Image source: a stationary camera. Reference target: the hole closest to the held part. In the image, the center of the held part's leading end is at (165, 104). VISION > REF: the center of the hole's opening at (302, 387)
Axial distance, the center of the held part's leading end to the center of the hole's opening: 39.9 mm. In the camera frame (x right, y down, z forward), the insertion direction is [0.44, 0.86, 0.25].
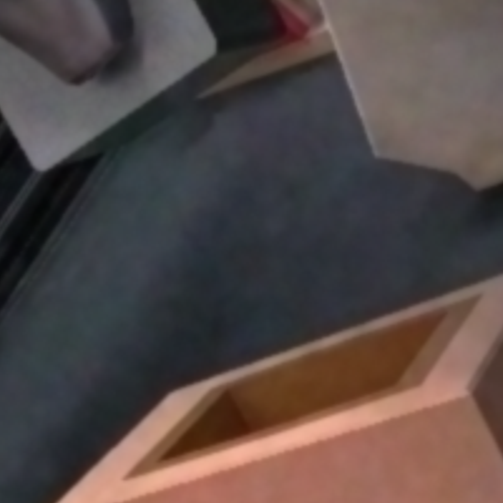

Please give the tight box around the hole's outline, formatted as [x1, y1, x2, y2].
[152, 309, 450, 465]
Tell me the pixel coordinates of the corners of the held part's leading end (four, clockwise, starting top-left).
(38, 175), (221, 50), (291, 33), (119, 149)
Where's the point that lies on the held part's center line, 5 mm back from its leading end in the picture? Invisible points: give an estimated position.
(148, 74)
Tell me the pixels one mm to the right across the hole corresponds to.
7.6
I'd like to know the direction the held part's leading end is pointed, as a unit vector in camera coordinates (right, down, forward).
[0.49, 0.87, 0.09]
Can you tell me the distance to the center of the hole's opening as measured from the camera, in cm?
17.1 cm
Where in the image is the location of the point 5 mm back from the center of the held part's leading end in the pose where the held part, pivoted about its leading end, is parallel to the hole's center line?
(148, 73)
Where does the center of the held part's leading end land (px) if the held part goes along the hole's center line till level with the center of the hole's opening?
(291, 340)
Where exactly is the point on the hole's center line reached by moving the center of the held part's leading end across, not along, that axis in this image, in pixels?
(156, 115)
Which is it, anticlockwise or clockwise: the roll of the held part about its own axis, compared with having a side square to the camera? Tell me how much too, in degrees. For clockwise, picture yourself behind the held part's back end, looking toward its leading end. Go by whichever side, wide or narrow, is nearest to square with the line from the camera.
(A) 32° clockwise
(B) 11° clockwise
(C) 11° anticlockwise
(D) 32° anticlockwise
A
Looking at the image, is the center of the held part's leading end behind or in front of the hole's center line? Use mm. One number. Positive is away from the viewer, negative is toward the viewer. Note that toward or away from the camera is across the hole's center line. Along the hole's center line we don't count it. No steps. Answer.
27.7
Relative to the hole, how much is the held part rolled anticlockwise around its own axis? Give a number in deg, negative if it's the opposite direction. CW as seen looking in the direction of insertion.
1
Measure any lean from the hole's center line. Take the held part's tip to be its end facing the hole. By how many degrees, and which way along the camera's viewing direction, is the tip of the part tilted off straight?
9° toward the camera
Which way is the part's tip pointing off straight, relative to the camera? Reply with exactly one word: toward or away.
toward
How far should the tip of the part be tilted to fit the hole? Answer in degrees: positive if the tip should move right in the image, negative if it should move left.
-2°
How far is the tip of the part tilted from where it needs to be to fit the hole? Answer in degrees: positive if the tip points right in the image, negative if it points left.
+2°
